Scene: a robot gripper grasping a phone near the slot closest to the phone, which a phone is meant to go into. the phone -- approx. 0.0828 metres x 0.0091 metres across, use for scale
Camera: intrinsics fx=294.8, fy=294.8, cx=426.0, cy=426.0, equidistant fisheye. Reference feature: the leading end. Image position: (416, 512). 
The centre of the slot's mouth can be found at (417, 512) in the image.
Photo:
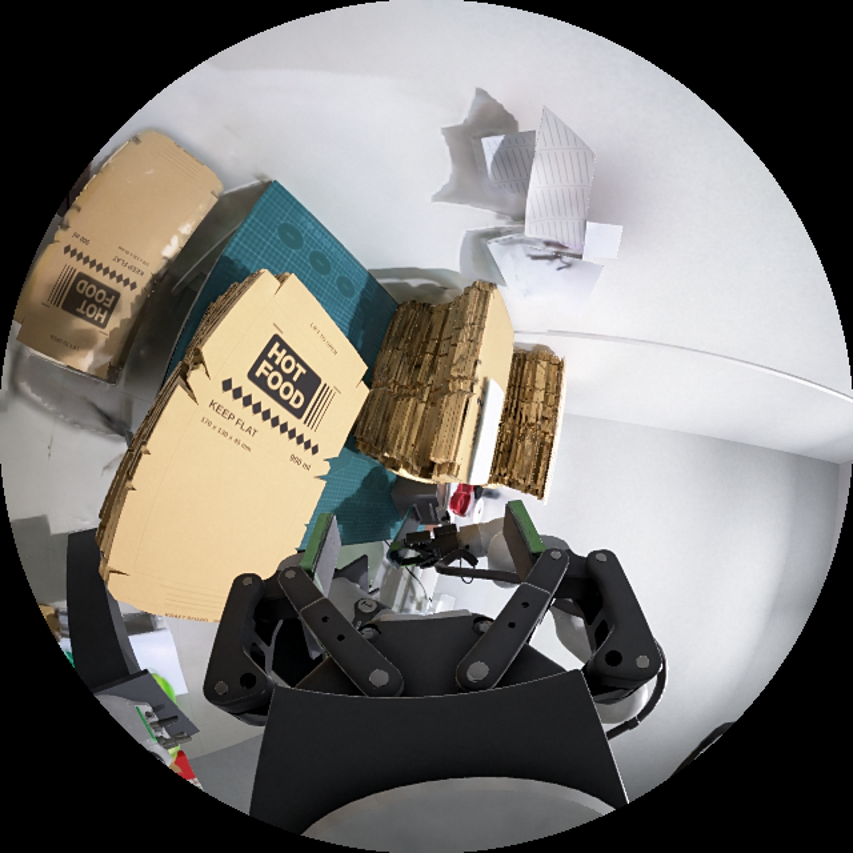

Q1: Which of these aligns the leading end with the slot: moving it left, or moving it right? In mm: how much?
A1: Unclear from this view: somewhere between 8.0 mm left and 8.0 mm right. A closer look or another angle would help.
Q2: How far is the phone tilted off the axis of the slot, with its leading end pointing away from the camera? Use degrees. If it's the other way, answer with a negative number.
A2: -5
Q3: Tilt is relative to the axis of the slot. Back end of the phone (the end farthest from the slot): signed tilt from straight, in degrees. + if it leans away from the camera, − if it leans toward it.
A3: 5°
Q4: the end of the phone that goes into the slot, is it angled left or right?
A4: right
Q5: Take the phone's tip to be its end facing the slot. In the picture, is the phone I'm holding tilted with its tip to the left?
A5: No
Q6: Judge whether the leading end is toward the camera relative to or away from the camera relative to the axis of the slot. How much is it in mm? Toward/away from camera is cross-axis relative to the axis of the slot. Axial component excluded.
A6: Can't tell exactly from this view: somewhere between 20.0 mm toward and 8.0 mm away. A closer look or another angle would help.
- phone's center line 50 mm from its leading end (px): (409, 527)
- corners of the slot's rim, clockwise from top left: (412, 503), (416, 503), (422, 520), (419, 520)
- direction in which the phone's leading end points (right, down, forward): [0.36, -0.63, 0.69]
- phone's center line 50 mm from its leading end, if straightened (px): (413, 527)
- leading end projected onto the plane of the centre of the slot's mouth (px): (416, 511)
